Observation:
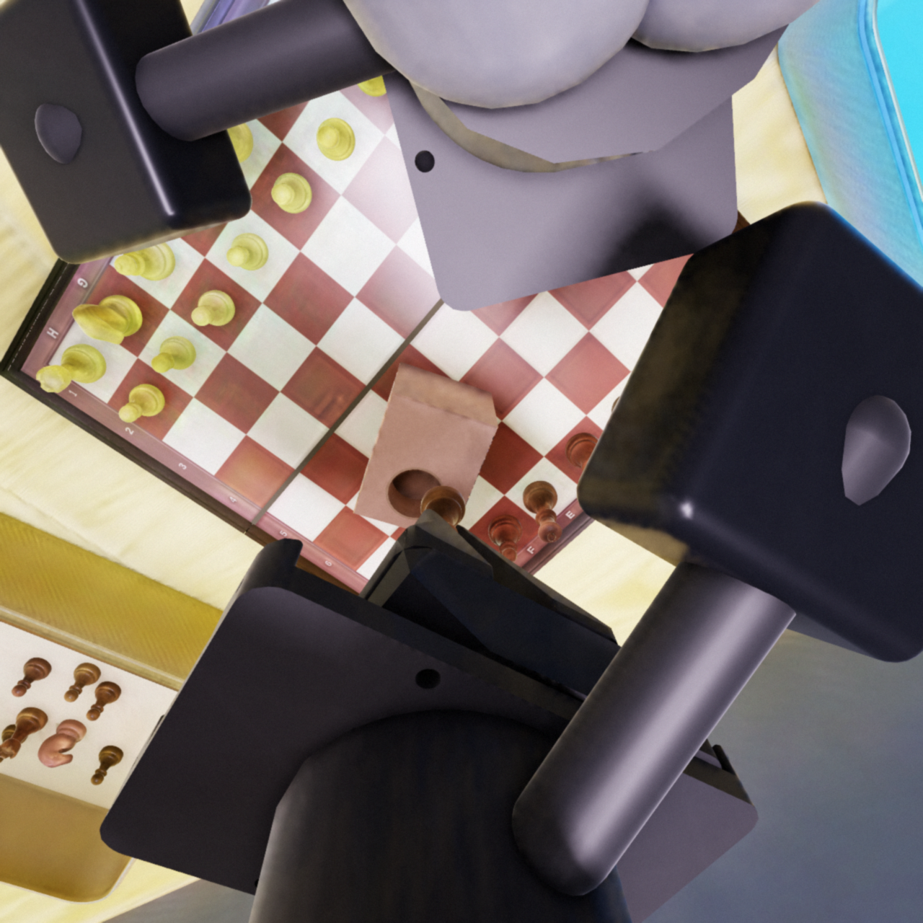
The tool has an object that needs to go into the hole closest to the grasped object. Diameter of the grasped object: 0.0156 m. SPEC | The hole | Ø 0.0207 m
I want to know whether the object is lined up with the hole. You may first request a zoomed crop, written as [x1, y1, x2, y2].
[310, 370, 520, 580]
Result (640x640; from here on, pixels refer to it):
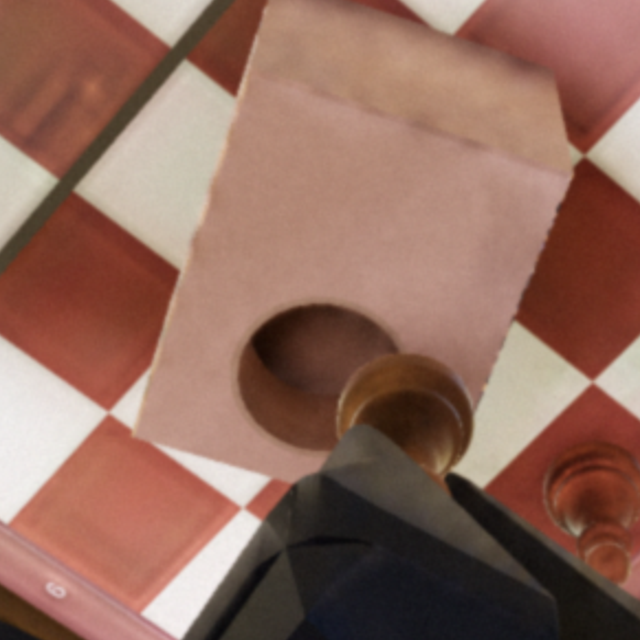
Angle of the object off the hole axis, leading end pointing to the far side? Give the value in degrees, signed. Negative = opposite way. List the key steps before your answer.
If it were straight, the object would be seen about 29° from end-on
It's seen about 29° from end-on
Its rear end leans 29 - 29 = 0°
=> 0
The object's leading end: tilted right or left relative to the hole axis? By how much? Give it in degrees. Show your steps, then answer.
Leading end at (405, 411)
10 mm back along its center line: (406, 455)
If it were straight, that would be at (404, 455)
The difference has a component of 1.8 px right
At about 9.11 px/mm, that's 1.8 / 9.11 = 0.2 mm
Its rear end leans asin(0.2 / 10) = 1° that way, so its leading end points left
=> 1° left
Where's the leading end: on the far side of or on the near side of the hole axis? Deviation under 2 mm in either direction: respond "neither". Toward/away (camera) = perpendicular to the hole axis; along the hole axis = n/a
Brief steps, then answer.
Leading end at (405, 411), hole at (321, 378)
Gap along the axis ≈ 15.4 mm
Pushed straight in, it lands at (406, 349)
Its miss has a component of 34.4 px to the near side
Scale that way ≈ 7.2 px/mm
Offset = 34.4 / 7.2 = 4.8 mm
=> Near side
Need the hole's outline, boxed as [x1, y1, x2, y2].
[237, 303, 405, 450]
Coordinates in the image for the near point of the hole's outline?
(325, 303)
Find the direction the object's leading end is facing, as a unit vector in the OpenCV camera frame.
[-0.04, -0.42, 0.91]
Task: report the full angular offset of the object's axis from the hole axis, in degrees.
1
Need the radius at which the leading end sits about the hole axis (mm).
11.3
